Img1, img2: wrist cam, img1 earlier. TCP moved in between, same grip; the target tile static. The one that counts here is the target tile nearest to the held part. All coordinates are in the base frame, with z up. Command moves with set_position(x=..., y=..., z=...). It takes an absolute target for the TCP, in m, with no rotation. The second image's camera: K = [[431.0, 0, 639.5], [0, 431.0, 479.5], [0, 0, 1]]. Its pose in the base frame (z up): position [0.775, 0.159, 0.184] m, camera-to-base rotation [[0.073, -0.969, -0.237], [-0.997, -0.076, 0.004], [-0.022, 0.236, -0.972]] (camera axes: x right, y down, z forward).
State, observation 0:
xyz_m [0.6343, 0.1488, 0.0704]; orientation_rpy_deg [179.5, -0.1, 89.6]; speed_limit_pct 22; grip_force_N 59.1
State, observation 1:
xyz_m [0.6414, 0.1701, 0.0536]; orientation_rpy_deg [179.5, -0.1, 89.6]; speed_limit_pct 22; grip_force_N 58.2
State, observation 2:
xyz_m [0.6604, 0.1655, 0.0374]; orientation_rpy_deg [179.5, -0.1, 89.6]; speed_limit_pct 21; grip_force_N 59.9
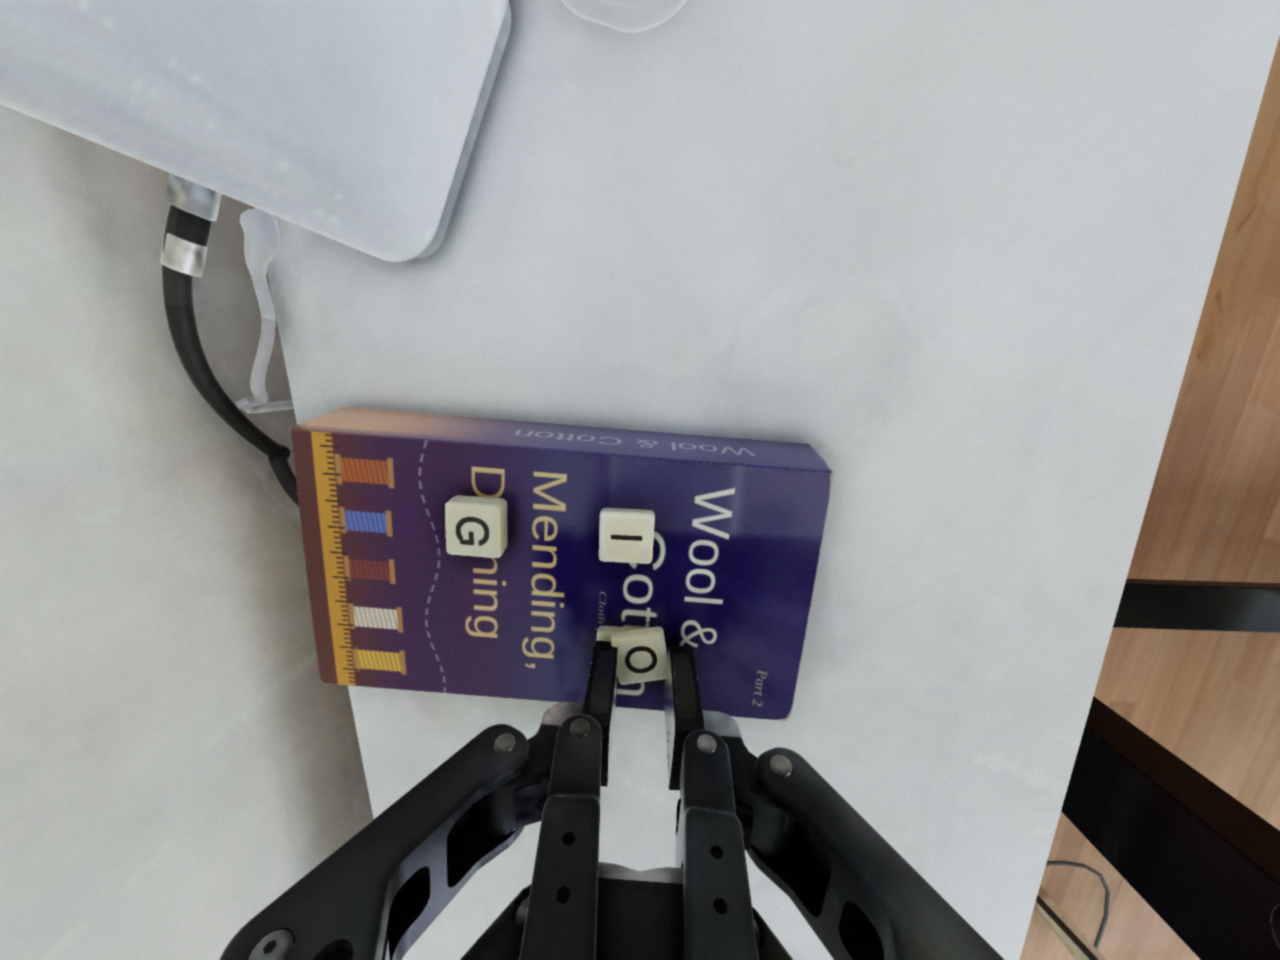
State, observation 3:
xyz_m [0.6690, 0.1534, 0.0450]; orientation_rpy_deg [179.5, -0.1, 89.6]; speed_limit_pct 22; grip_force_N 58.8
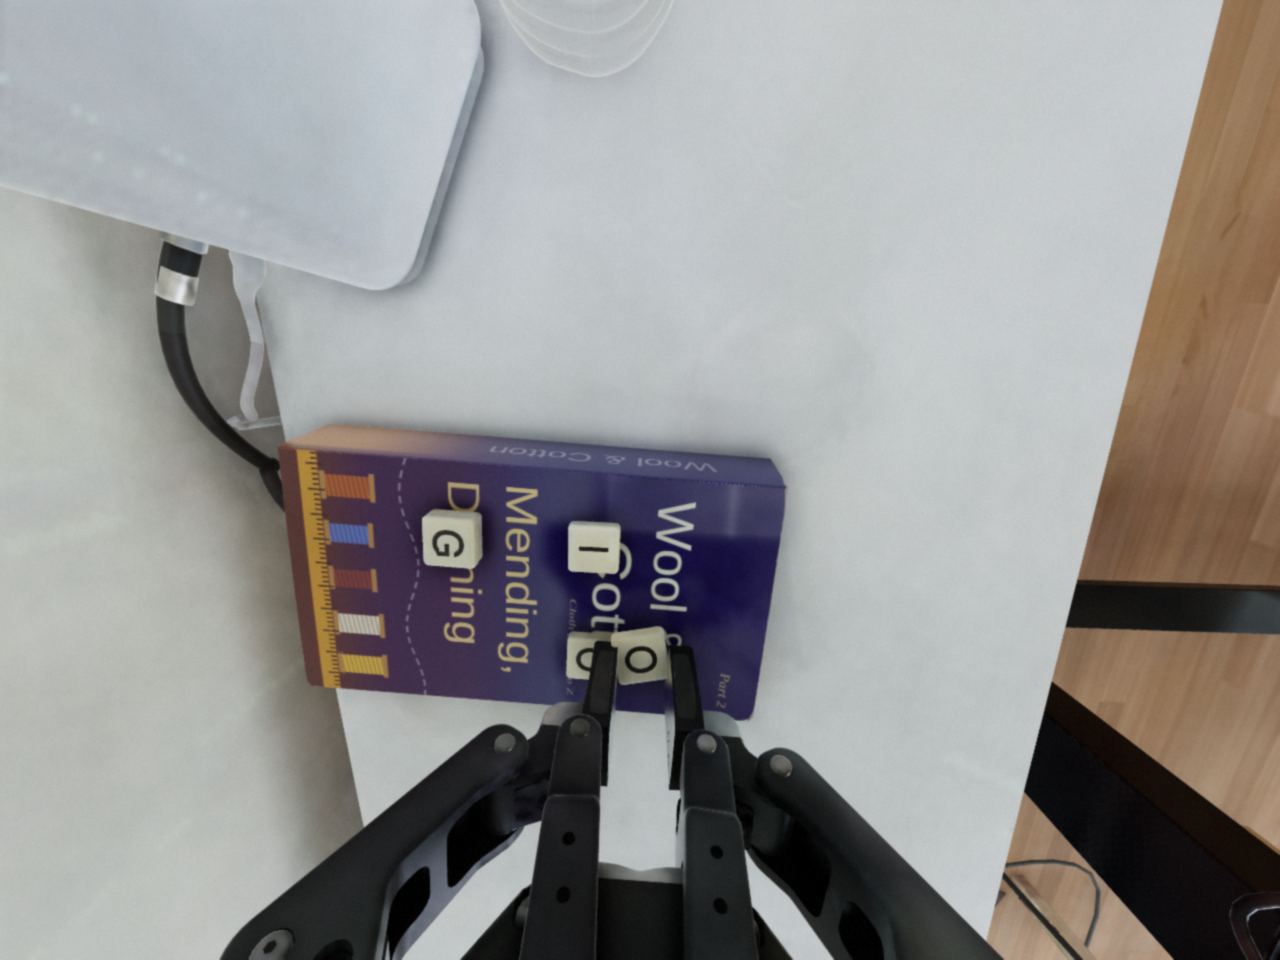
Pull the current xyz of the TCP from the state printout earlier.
[0.6690, 0.1534, 0.0450]
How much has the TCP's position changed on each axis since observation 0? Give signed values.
[0.0347, 0.0046, -0.0254]
